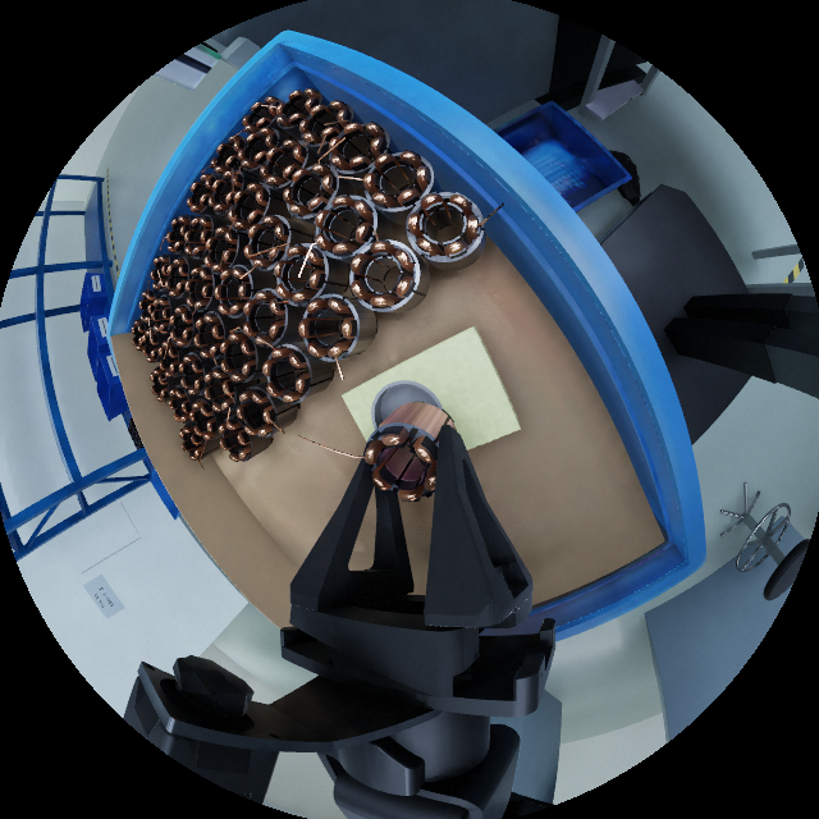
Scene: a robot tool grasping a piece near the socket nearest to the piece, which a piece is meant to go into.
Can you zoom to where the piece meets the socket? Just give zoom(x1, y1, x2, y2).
zoom(330, 300, 520, 490)
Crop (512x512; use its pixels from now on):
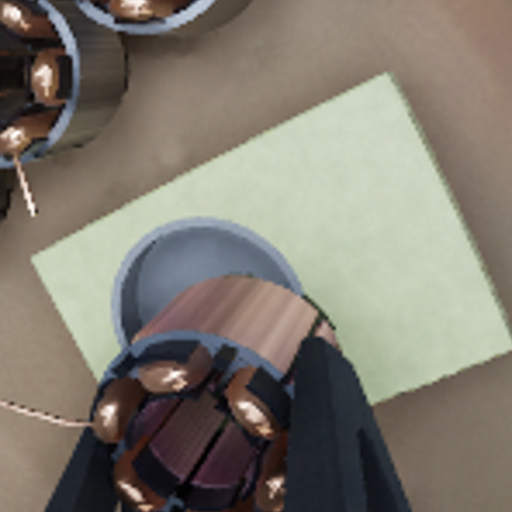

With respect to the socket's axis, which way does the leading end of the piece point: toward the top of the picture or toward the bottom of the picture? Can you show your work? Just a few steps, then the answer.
Leading end at [253, 359]
30 mm back along its center line: [197, 444]
If it were straight, that would be at [207, 429]
The difference has a component of 16.5 px toward the bottom of the picture
At about 5.68 px/mm, that's 16.5 / 5.68 = 2.9 mm
Its rear end leans asin(2.9 / 30) = 6° that way, so its leading end points toward the top of the picture
Answer: up

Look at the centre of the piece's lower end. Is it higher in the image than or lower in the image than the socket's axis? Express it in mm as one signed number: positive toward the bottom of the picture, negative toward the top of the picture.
2.0

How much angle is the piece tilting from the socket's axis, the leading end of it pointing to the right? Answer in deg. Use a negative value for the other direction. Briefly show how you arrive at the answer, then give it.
Leading end at [253, 359]
30 mm back along its center line: [197, 444]
If it were straight, that would be at [207, 429]
The difference has a component of 10.0 px to the left
At about 6.27 px/mm, that's 10.0 / 6.27 = 1.6 mm
Its rear end leans asin(1.6 / 30) = 3° that way, so its leading end points to the right
Answer: 3
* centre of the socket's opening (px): [206, 318]
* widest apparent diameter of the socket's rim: 187 px
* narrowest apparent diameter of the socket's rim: 169 px
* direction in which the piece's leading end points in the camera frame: [0.33, -0.37, 0.87]
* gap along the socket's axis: 14.6 mm
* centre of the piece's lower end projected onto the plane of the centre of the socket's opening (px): [270, 333]
